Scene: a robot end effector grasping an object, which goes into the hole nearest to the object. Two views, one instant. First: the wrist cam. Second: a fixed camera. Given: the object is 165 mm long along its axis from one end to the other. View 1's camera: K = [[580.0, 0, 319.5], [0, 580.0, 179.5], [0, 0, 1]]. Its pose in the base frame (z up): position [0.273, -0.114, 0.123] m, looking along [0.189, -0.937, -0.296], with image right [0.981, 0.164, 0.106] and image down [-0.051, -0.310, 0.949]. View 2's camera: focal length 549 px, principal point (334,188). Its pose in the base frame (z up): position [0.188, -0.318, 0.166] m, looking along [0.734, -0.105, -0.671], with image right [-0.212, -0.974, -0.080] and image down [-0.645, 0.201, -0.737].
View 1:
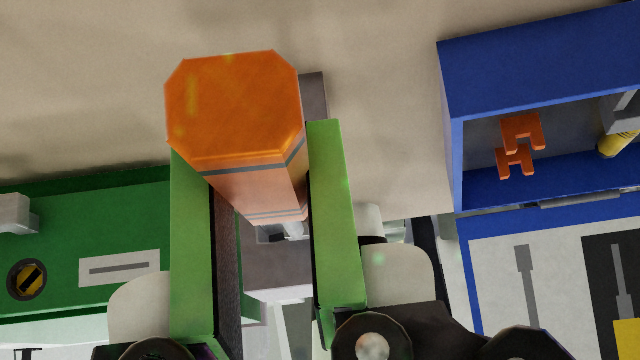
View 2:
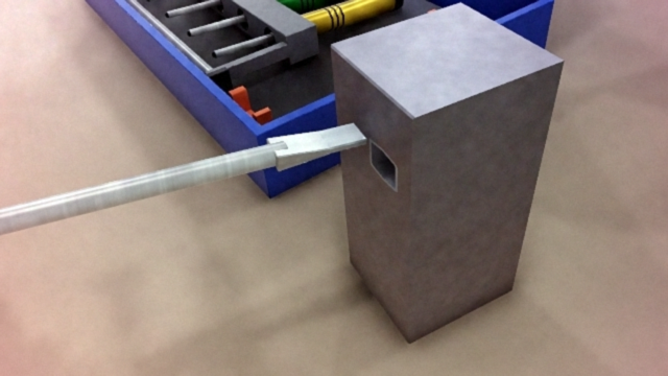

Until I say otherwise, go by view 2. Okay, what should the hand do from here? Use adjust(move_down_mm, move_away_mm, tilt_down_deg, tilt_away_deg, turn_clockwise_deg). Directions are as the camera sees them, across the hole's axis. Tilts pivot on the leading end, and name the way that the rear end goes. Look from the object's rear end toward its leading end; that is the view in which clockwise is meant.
adjust(10.4, -5.2, 6, 1, 0)
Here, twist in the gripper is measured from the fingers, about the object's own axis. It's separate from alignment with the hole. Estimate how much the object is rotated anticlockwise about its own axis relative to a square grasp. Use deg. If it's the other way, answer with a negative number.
-1
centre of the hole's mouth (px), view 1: (272,230)
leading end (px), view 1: (299,237)
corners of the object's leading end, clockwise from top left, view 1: (288,236), (310,233), (310,238), (288,241)
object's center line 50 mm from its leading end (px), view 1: (291,221)
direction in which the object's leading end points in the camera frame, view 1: [0.02, 0.20, 0.98]
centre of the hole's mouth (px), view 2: (383,165)
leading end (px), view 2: (360,133)
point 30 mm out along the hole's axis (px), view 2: (282,206)
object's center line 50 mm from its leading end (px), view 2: (181,177)
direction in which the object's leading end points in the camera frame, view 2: [0.92, -0.25, 0.31]
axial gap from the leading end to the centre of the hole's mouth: 0.6 mm
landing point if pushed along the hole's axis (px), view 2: (362,132)
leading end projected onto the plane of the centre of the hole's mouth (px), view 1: (299,237)
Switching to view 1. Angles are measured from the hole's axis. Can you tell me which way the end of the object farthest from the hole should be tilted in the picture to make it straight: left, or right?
Left
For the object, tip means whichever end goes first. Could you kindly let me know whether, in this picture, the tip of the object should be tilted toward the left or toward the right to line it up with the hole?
The tip should be tilted toward the right.
